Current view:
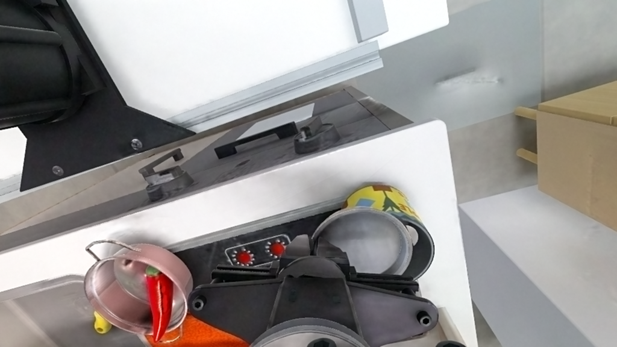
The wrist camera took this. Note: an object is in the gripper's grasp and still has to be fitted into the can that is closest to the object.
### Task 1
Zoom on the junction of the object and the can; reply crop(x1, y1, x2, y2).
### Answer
crop(250, 117, 480, 347)
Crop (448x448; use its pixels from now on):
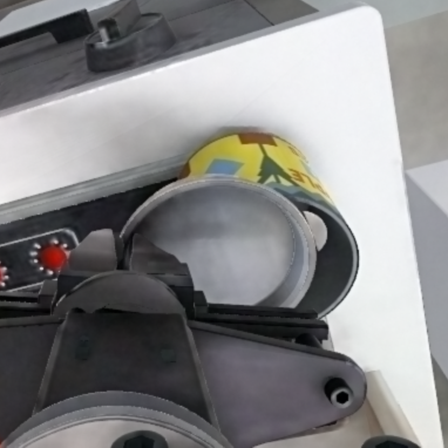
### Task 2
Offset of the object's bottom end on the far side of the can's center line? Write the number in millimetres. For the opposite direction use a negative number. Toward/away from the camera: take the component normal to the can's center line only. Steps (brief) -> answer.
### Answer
Leading end at (210, 247), can at (270, 268)
Gap along the axis ≈ 8.6 mm
Pushed straight in, it lands at (207, 232)
Its miss has a component of 48.8 px to the near side
Scale that way ≈ 2.27 px/mm
Offset = 48.8 / 2.27 = 21.5 mm
Final answer: -21.5
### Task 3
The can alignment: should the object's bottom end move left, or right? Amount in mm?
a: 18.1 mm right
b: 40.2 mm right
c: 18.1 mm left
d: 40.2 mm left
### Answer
a
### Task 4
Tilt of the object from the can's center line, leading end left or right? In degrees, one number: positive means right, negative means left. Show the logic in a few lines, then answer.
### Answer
Leading end at (210, 247)
10 mm back along its center line: (214, 267)
If it were straight, that would be at (214, 267)
The difference has a component of 0.4 px right
At about 3.11 px/mm, that's 0.4 / 3.11 = 0.1 mm
Its tail end leans asin(0.1 / 10) = 1° that way, so its leading end points left
Final answer: -1
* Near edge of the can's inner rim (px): (253, 202)
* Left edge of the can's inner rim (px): (191, 285)
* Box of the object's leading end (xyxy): [125, 173, 296, 313]
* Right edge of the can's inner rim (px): (352, 250)
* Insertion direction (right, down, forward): [0.05, -0.38, 0.92]
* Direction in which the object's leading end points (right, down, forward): [0.04, -0.37, 0.93]
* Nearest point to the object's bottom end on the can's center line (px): (275, 285)
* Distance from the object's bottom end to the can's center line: 28.1 mm
